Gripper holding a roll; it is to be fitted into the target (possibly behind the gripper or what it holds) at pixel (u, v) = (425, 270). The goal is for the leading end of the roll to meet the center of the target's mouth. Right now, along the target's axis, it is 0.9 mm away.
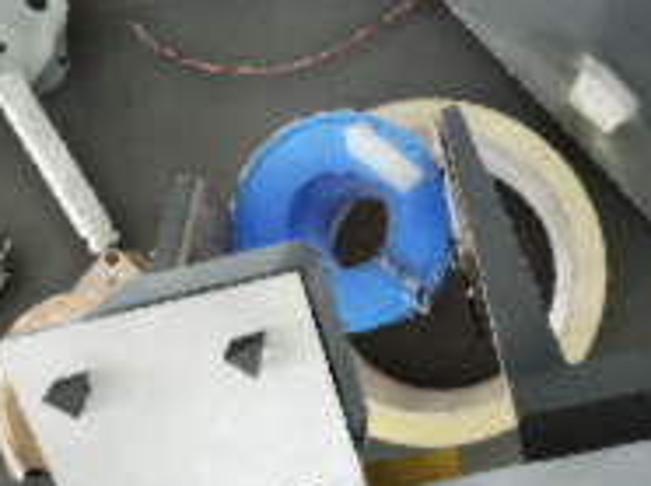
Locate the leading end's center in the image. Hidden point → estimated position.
(369, 238)
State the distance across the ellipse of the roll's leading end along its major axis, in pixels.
175
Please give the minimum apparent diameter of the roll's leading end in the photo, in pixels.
171
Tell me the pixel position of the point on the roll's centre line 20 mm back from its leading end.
(356, 231)
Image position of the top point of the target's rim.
(424, 129)
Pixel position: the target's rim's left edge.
(287, 270)
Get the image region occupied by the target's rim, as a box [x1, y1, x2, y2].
[288, 130, 570, 413]
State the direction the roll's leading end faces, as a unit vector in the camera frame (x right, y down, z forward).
[0.15, 0.07, 0.99]
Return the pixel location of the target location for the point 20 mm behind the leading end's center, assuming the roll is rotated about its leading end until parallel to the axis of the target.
(355, 232)
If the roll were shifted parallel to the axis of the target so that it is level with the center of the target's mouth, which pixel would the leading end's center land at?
(369, 238)
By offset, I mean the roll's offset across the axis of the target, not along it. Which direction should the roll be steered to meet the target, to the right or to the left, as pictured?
It should be steered to the right.
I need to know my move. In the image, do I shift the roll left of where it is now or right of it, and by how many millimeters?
Right of it, 15.7 mm
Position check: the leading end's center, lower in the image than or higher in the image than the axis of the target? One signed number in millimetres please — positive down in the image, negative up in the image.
-9.1
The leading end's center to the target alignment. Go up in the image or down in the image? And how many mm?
9.1 mm down
